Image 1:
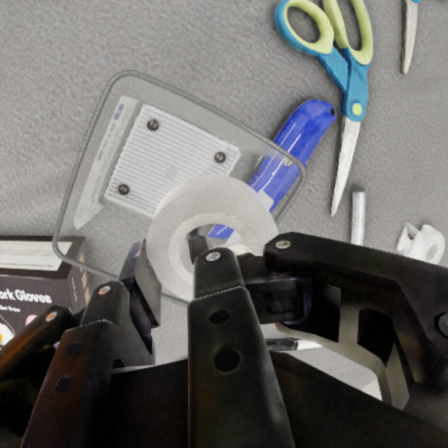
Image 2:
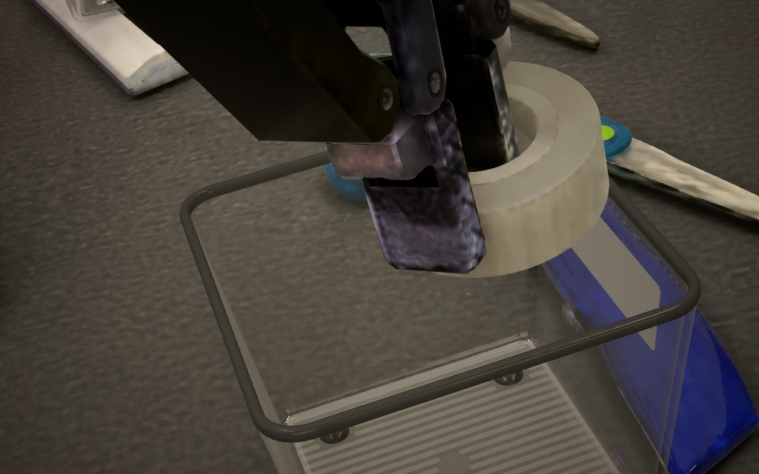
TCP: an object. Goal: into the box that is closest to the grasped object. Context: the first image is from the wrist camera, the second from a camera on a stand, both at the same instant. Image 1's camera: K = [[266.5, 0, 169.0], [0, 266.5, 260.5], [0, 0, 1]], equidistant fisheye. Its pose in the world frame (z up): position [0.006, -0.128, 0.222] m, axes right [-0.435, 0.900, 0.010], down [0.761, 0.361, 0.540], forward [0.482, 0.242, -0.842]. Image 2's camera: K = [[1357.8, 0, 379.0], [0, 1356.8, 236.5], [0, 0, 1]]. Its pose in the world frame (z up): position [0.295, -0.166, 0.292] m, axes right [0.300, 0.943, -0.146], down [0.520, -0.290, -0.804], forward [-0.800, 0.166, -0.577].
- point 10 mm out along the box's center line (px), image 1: (174, 220)
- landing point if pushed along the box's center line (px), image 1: (210, 226)
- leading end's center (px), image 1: (212, 231)
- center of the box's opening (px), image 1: (173, 211)
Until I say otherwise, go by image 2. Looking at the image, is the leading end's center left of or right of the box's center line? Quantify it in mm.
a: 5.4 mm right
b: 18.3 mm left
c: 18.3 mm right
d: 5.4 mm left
c
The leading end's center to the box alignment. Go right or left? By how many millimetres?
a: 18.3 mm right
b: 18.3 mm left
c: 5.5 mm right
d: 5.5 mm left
b
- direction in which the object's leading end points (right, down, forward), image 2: [0.21, 0.73, 0.65]
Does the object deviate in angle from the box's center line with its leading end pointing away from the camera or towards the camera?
away
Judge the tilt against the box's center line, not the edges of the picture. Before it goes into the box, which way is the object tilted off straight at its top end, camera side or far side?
Camera side
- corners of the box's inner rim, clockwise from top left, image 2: (181, 196), (528, 94), (704, 292), (269, 434)
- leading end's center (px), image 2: (491, 196)
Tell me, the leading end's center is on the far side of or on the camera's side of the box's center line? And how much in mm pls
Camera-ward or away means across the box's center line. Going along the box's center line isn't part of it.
far side, 5.8 mm
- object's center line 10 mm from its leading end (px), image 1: (212, 242)
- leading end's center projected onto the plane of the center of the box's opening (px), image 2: (493, 214)
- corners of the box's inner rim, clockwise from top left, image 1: (118, 68), (309, 172), (210, 313), (52, 254)
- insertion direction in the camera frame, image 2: [0.15, 0.80, 0.58]
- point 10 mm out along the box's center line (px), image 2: (412, 204)
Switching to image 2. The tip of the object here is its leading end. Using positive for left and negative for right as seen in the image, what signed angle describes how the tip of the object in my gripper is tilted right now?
-4.2°
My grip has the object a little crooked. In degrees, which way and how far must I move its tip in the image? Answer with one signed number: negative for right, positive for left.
4.2°
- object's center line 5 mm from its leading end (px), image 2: (488, 179)
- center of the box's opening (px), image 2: (417, 239)
